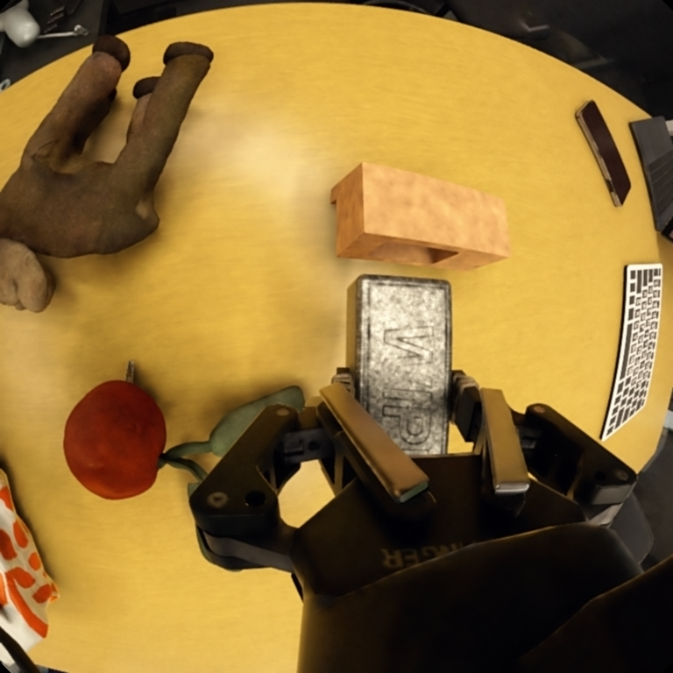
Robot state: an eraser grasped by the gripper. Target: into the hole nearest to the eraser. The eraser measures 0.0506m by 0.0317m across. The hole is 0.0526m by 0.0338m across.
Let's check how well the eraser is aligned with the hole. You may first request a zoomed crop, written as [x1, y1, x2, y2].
[270, 140, 610, 480]
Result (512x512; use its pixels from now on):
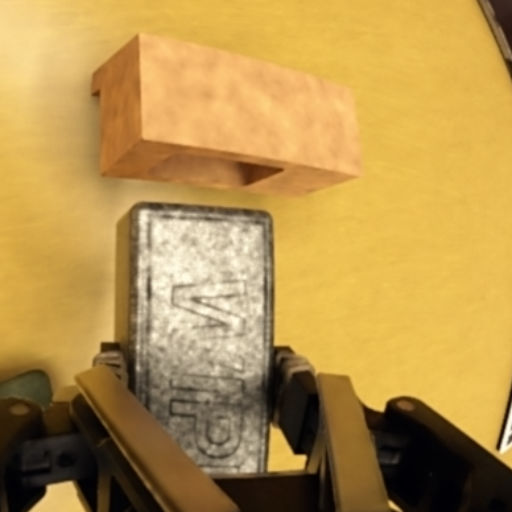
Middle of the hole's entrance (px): (214,171)
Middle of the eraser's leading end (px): (192,212)
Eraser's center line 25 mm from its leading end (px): (193,283)
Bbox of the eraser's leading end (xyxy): [117, 198, 272, 223]
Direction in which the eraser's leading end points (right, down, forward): [0.01, -1.00, 0.04]
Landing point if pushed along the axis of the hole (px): (190,148)

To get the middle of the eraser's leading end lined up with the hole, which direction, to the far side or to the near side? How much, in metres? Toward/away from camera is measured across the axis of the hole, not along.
0.0304 m to the far side

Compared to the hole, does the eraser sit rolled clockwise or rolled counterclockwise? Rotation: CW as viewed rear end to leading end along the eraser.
Counterclockwise

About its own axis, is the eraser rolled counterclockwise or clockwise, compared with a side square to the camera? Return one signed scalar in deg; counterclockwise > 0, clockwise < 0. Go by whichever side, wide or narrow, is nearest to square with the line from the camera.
-19
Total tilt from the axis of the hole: 1 degree
